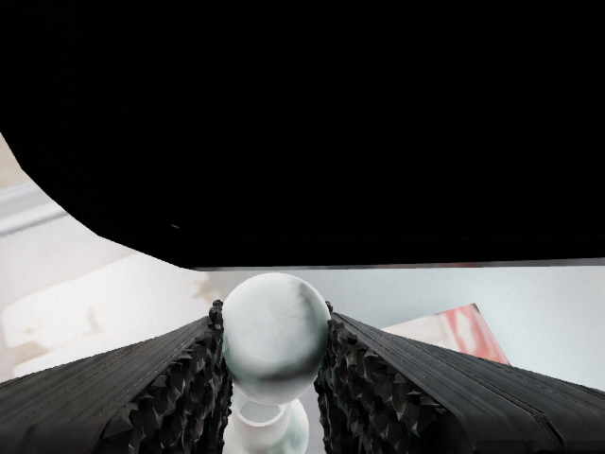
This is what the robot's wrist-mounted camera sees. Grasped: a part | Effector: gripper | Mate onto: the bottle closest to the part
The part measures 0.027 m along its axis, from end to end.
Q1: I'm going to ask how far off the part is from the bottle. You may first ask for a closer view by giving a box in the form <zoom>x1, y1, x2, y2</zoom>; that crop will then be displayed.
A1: <zoom>130, 224, 360, 454</zoom>
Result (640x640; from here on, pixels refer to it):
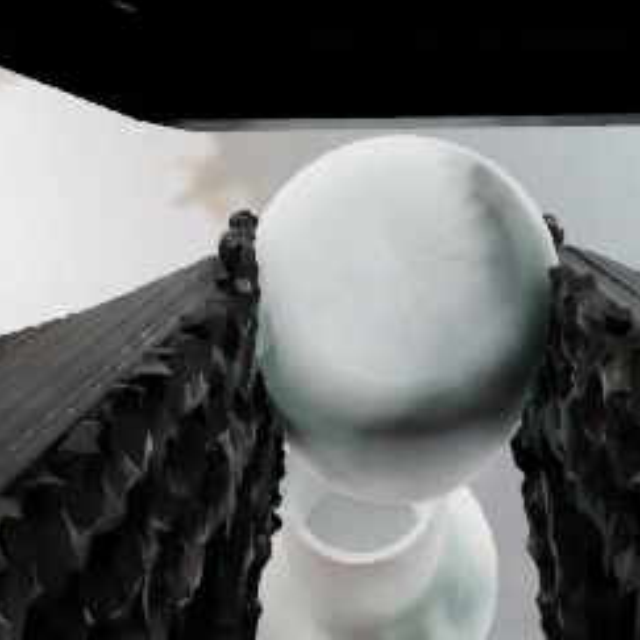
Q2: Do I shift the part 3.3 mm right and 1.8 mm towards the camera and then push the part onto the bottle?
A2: Not yet. That move goes the wrong way. Tilt the part's rear end 6 deg away from the camera, pivoting on its lower end. Move the part 3.3 mm left and 1.8 mm towards the camera. Then push it straight on.
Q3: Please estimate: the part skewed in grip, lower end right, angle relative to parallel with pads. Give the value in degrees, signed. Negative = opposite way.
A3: 0
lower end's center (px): (398,367)
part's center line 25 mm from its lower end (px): (403,277)
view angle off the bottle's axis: 17 deg
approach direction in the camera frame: [-0.07, 0.59, 0.80]
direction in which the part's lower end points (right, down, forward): [-0.07, 0.50, 0.86]
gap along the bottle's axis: 26.5 mm
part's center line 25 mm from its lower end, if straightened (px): (406,242)
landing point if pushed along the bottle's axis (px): (393,461)
